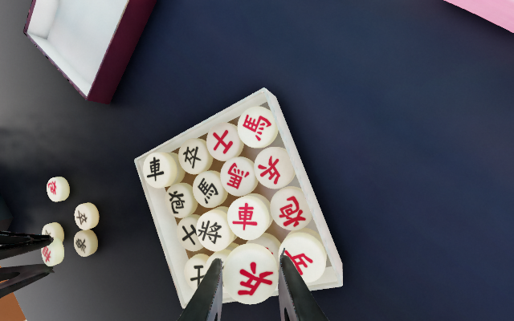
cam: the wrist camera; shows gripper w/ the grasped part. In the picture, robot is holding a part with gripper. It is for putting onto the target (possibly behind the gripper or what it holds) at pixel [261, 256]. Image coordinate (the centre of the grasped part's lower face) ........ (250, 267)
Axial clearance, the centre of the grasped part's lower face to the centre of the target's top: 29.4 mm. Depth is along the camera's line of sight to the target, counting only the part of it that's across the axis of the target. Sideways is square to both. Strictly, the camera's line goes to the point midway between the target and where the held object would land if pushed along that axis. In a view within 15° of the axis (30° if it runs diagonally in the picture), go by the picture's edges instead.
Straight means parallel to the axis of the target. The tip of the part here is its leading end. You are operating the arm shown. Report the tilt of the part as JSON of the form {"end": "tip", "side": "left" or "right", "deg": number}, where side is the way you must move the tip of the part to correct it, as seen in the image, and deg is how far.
{"end": "tip", "side": "right", "deg": 18}
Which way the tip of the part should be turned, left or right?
It should be turned to the right.
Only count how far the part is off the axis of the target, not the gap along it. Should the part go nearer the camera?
No
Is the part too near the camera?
Yes
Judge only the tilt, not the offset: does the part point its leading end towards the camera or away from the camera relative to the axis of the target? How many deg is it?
Away, 14°
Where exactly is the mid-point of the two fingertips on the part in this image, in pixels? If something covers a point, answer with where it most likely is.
(251, 265)
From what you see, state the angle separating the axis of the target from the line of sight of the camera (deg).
34°
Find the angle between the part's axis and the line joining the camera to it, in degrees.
29°
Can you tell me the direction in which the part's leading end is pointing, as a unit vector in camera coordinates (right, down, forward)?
[-0.02, -0.04, 1.00]
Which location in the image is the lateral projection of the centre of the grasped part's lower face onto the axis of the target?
(241, 284)
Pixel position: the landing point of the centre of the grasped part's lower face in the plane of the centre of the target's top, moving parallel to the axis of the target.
(268, 243)
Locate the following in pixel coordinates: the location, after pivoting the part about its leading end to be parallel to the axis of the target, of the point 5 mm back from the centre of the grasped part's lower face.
(246, 273)
